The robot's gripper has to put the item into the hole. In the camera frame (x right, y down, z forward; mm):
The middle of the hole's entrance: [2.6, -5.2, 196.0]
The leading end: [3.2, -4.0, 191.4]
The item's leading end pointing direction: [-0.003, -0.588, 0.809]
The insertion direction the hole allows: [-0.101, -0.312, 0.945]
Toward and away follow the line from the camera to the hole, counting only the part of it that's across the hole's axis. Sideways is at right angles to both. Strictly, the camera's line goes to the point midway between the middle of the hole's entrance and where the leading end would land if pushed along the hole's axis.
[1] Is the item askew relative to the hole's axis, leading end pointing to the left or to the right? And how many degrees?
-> right, 11°
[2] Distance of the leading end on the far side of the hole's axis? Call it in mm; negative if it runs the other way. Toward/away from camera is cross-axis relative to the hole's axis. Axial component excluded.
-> 0
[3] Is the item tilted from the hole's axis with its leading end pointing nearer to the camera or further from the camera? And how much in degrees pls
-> nearer, 15°
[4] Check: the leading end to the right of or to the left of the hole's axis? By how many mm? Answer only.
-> 0 mm
